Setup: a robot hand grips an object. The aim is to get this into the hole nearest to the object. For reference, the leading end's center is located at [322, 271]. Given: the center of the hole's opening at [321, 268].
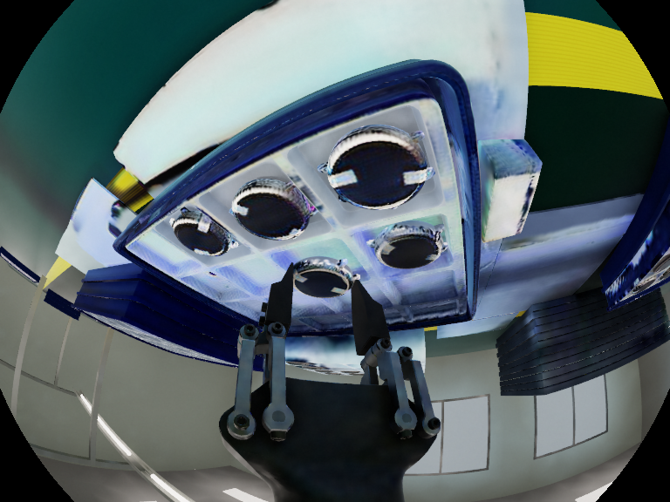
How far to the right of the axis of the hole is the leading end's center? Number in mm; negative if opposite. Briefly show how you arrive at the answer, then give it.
Leading end at [322, 271], hole at [321, 268]
Gap along the axis ≈ 2.2 mm
Pushed straight in, it lands at [322, 268]
Its miss has a component of 0.6 px to the right
Scale that way ≈ 1.36 px/mm
Offset = 0.6 / 1.36 = 0.4 mm
So: 0.4
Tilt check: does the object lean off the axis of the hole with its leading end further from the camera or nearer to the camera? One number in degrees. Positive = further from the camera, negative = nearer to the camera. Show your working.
If it were straight, the object would be seen about 62° from end-on
It's seen about 57° from end-on
Its rear end leans 62 - 57 = 5° nearer to the camera, so its leading end points further from the camera
So: 5
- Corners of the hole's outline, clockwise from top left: [265, 254], [340, 236], [373, 280], [309, 289]
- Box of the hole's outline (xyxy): [265, 236, 373, 289]
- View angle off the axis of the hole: 62 degrees
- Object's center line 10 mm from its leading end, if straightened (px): [320, 283]
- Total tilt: 5 degrees
